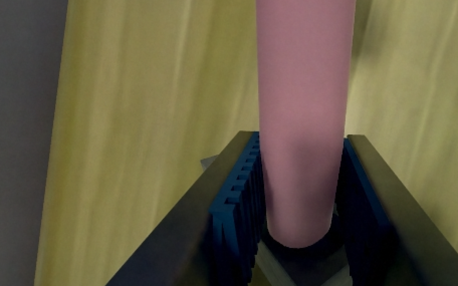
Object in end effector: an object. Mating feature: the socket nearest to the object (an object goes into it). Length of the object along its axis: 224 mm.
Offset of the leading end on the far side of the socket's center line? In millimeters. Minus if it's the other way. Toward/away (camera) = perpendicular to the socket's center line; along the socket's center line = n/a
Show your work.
Leading end at (299, 228), socket at (314, 230)
Gap along the axis ≈ 3.5 mm
Pushed straight in, it lands at (299, 234)
Its miss has a component of 3.7 px nearer to the camera
Scale that way ≈ 2.02 px/mm
Offset = 3.7 / 2.02 = 1.8 mm
So: -1.8
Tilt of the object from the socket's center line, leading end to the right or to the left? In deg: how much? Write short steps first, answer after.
Leading end at (299, 228)
50 mm back along its center line: (301, 90)
If it were straight, that would be at (298, 90)
The difference has a component of 3.5 px to the right
At about 4.05 px/mm, that's 3.5 / 4.05 = 0.9 mm
Its tail end leans asin(0.9 / 50) = 1° that way, so its leading end points to the left
So: 1° left
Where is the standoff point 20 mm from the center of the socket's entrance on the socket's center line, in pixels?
(316, 191)
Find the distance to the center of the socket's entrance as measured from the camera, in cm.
9.0 cm
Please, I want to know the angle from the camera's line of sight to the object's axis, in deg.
41
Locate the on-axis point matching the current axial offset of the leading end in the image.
(315, 224)
